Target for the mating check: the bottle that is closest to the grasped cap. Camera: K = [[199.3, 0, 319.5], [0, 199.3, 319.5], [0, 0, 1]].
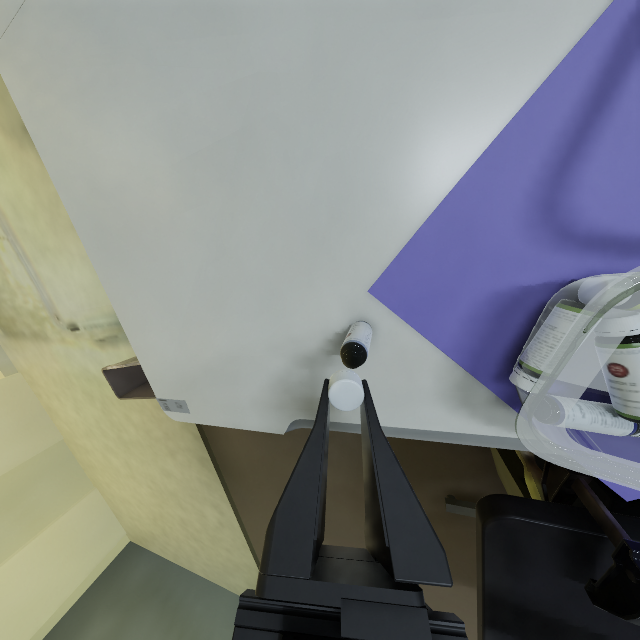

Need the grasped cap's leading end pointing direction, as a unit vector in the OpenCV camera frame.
[0.08, -0.23, 0.97]
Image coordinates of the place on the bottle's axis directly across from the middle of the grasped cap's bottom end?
(342, 386)
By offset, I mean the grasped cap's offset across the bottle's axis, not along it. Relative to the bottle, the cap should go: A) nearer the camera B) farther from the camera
B
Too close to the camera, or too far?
Too close.
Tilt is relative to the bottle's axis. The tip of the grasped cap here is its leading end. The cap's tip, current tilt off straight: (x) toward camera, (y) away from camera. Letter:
y
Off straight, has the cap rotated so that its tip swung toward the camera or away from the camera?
Away from the camera
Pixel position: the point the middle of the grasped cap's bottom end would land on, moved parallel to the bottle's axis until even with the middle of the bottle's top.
(353, 357)
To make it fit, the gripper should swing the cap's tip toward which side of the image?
Right
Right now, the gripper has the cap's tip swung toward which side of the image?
Left
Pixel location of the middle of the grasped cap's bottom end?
(345, 383)
